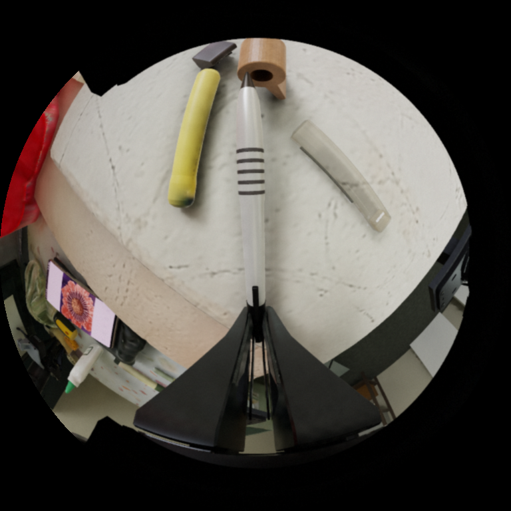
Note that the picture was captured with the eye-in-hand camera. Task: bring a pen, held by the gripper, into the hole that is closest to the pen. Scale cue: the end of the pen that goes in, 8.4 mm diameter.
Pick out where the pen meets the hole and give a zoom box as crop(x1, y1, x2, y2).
crop(210, 40, 310, 140)
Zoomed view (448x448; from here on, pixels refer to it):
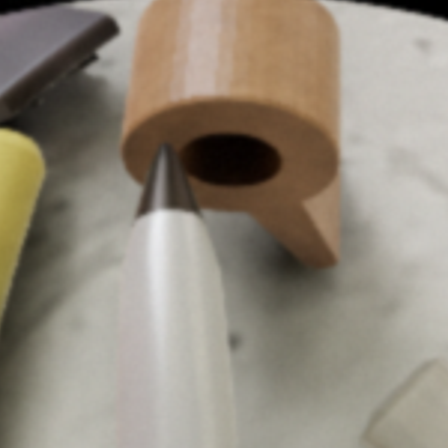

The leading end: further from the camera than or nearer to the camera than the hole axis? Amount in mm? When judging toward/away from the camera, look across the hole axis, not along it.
nearer, 4.6 mm

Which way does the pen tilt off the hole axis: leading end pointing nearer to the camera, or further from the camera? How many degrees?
nearer, 5°

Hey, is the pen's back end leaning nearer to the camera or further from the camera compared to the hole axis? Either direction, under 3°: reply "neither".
further

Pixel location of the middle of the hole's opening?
(230, 161)

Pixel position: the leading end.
(165, 143)

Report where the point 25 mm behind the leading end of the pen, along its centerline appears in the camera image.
(173, 371)

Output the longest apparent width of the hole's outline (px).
104 px

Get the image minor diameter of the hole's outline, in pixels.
53 px

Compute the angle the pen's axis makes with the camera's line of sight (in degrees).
56°

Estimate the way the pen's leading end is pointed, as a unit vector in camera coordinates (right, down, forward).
[-0.03, -0.90, -0.43]

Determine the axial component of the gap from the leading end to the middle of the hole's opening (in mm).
1.6 mm

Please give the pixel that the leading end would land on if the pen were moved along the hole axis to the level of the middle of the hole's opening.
(166, 131)

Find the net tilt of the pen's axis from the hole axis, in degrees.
7°
